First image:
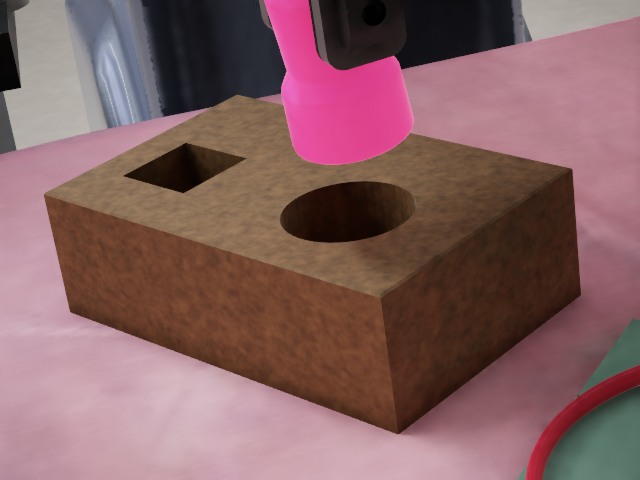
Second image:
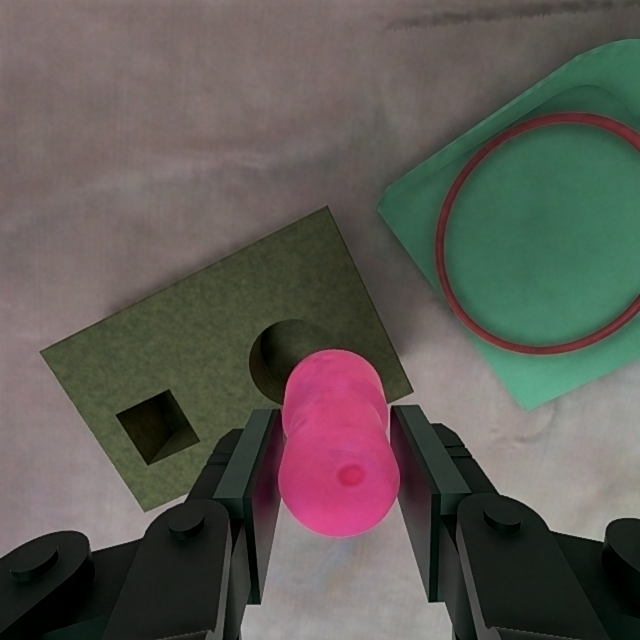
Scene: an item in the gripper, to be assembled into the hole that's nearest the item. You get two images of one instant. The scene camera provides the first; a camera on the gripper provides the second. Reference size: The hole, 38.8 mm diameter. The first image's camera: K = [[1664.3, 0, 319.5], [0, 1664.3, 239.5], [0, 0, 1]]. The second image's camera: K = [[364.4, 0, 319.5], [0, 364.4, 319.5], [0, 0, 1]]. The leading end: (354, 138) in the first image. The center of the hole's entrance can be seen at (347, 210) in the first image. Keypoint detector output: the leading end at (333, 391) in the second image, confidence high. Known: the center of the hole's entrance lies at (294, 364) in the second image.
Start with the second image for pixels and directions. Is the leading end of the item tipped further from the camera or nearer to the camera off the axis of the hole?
nearer
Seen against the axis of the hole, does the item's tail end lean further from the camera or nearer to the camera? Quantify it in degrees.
6° further
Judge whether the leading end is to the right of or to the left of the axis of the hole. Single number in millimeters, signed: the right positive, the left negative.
15.6
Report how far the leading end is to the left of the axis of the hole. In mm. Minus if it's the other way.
-15.6
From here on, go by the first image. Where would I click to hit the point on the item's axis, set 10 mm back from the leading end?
(346, 104)
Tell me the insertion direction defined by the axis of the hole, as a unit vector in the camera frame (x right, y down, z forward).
[0.13, 0.89, 0.44]
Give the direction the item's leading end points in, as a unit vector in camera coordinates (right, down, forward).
[0.22, 0.86, 0.47]
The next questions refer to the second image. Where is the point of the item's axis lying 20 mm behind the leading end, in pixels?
(335, 424)
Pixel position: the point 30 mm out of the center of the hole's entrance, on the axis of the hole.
(288, 391)
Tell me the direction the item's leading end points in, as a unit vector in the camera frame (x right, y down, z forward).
[0.01, -0.29, 0.96]
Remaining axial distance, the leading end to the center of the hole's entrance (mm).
28.1 mm
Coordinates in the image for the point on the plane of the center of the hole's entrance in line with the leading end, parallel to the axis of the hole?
(331, 366)
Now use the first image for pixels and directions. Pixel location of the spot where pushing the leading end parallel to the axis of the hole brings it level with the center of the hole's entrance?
(366, 231)
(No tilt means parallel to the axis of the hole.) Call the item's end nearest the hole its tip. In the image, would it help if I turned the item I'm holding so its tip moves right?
No
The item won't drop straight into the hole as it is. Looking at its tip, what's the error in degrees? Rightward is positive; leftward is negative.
+6°
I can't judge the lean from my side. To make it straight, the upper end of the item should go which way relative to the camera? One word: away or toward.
away
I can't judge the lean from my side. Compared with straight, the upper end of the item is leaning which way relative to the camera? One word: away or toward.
toward
